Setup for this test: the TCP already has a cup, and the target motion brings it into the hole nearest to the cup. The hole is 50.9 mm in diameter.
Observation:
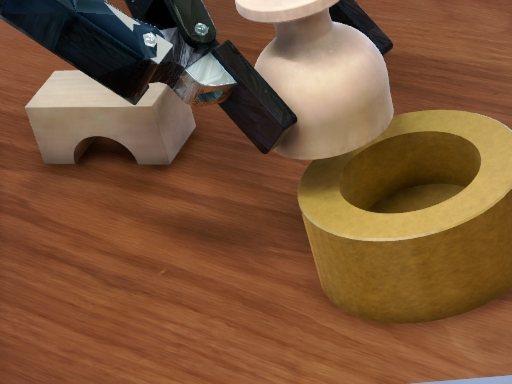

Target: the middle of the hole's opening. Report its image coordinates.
(409, 171)
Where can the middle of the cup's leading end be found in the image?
(330, 124)
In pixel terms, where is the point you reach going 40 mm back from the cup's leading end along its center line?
(303, 26)
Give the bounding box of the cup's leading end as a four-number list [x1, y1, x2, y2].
[266, 90, 394, 160]
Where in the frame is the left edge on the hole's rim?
(338, 188)
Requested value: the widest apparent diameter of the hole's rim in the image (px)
145 px
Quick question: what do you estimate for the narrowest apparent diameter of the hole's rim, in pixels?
77 px
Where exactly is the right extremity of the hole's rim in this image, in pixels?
(480, 153)
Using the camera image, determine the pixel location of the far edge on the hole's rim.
(399, 134)
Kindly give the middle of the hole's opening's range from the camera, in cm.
65.3 cm
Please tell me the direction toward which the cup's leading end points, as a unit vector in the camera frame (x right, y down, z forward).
[0.25, 0.82, 0.51]
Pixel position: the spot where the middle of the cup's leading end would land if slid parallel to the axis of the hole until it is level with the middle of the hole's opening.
(340, 164)
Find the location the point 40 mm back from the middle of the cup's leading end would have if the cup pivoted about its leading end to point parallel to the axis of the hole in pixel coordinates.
(305, 27)
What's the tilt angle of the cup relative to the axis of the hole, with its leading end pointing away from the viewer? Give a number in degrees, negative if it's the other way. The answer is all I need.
-1
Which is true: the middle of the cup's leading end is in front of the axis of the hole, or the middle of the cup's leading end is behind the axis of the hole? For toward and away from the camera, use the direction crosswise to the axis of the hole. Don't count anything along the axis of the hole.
behind
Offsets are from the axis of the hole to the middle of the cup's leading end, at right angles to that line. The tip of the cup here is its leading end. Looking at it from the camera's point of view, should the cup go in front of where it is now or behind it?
front
